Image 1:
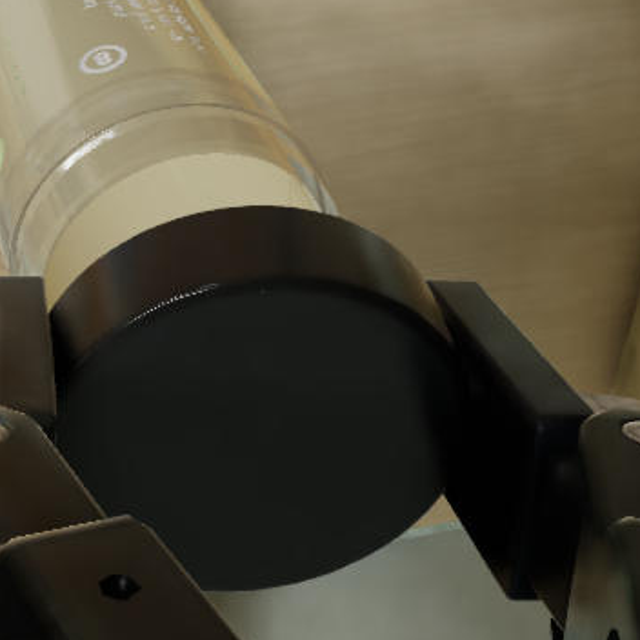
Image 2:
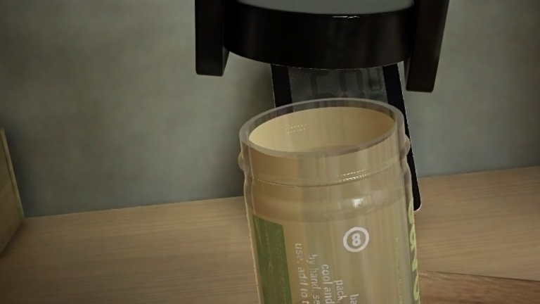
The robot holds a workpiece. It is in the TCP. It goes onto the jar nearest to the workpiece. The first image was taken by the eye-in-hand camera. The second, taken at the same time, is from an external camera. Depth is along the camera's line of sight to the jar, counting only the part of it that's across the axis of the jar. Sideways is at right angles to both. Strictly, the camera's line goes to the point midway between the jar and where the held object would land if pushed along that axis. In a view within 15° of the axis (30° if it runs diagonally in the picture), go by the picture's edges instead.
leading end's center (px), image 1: [235, 372]
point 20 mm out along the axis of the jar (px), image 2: [313, 53]
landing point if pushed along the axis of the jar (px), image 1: [180, 260]
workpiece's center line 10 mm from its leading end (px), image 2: [319, 6]
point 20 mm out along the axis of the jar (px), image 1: [234, 376]

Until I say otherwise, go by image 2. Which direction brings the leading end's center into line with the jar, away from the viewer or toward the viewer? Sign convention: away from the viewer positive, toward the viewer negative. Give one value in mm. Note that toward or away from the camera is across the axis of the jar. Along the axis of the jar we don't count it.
3.7

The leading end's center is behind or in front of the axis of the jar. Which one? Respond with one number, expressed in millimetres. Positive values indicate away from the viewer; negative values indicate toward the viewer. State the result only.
-3.7
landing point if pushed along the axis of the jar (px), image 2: [326, 128]
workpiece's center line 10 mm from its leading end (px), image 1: [250, 431]
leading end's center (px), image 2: [317, 44]
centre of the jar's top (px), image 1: [188, 280]
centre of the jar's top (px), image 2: [320, 124]

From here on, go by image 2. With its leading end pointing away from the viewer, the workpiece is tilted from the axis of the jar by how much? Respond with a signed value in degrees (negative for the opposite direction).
-1

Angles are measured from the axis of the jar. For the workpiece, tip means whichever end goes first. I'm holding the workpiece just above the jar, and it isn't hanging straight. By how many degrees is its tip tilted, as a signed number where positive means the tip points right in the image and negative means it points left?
-9°

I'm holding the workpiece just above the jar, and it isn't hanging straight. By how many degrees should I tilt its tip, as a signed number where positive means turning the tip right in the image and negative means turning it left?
9°
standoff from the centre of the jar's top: 23.3 mm
